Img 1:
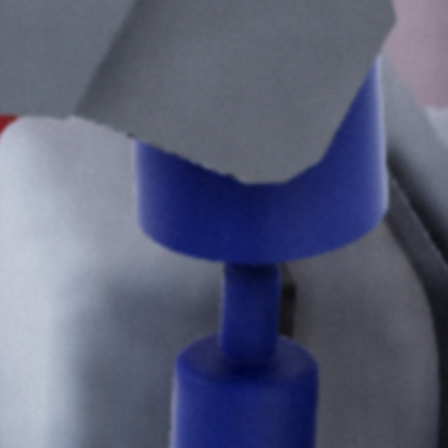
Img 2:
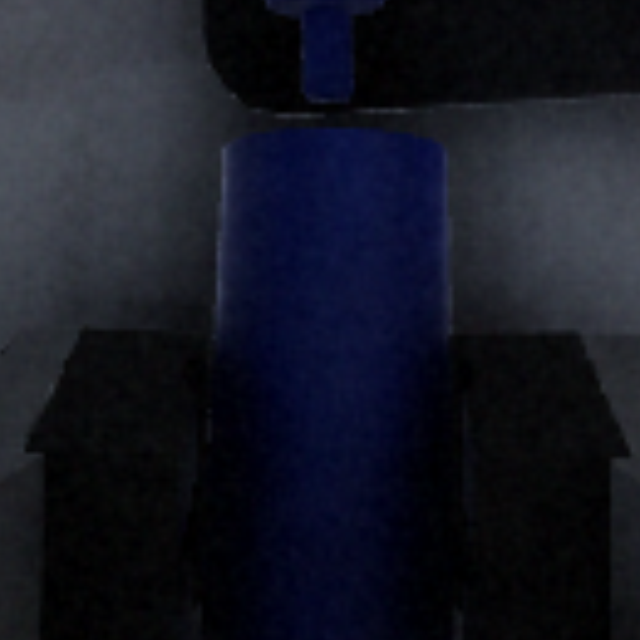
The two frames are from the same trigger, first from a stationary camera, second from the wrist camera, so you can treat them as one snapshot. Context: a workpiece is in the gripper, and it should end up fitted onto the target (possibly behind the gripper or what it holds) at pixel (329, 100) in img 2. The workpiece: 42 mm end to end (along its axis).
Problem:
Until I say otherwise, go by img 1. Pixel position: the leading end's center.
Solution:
[261, 205]

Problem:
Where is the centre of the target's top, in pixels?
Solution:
[252, 258]

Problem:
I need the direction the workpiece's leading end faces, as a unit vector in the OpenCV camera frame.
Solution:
[0.03, 0.93, 0.37]

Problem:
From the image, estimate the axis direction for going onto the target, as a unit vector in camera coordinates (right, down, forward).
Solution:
[-0.07, 0.96, 0.28]

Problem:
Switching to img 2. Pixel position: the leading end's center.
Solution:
[335, 152]

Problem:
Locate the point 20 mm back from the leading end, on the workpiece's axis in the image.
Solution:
[331, 434]

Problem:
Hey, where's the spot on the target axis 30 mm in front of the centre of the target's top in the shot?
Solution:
[348, 525]

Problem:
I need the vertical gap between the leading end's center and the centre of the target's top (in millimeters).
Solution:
4.2

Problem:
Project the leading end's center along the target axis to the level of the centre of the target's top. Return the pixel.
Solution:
[332, 101]

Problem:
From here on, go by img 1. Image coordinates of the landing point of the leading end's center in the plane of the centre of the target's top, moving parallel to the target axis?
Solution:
[258, 257]

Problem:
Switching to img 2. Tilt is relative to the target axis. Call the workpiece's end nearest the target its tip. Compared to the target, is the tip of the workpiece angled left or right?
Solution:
Right.

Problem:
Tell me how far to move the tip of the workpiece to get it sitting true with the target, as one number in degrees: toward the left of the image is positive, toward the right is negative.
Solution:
4°

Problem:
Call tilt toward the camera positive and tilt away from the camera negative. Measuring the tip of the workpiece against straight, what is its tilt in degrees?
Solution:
-7°

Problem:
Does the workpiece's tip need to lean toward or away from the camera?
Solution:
It needs to lean toward the camera.

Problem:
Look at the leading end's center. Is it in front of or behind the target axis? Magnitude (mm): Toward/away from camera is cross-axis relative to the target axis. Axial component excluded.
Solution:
0.5 mm behind

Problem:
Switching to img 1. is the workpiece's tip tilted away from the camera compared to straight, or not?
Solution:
yes
